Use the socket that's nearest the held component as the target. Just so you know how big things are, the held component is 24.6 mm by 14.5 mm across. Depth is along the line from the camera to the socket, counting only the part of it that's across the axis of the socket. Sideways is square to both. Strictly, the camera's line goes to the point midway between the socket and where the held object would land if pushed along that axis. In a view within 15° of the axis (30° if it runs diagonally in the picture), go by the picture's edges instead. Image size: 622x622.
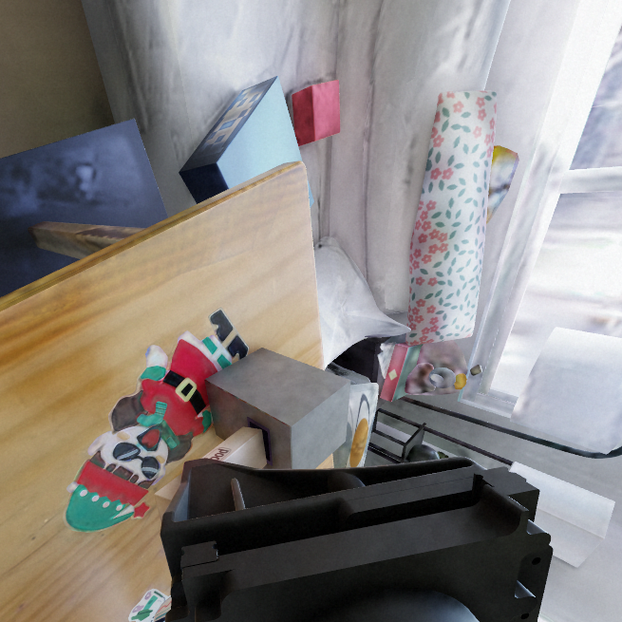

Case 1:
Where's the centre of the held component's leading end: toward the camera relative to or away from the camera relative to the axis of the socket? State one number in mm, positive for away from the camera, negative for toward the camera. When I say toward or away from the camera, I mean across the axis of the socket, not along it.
-2
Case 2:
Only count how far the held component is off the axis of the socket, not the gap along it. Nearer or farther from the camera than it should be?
nearer
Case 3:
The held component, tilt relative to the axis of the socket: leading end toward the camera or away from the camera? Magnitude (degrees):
17.9° away
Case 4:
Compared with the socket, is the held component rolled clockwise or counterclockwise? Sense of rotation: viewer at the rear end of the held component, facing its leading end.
Counterclockwise
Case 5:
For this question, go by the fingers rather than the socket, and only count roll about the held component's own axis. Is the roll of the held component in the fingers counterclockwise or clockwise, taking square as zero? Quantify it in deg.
1.2° counterclockwise
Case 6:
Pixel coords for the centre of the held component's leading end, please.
[255, 445]
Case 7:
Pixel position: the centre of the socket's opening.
[259, 441]
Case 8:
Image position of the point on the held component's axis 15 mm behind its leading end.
[241, 456]
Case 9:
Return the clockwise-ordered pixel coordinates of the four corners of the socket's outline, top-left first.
[249, 421], [267, 431], [270, 461], [253, 450]
